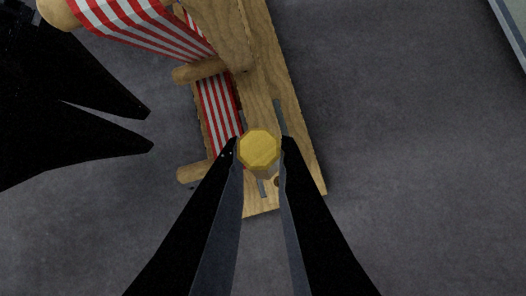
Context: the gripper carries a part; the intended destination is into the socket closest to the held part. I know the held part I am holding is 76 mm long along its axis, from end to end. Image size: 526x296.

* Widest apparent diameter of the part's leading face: 11 px
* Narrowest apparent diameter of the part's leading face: 11 px
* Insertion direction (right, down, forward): [0.11, 0.18, 0.98]
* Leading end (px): (267, 174)
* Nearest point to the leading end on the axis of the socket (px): (276, 178)
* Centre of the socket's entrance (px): (279, 181)
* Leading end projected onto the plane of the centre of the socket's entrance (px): (271, 178)
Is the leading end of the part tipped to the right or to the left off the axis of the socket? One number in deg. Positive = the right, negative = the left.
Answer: -4
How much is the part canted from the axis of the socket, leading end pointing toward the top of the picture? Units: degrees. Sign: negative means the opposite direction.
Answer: -1
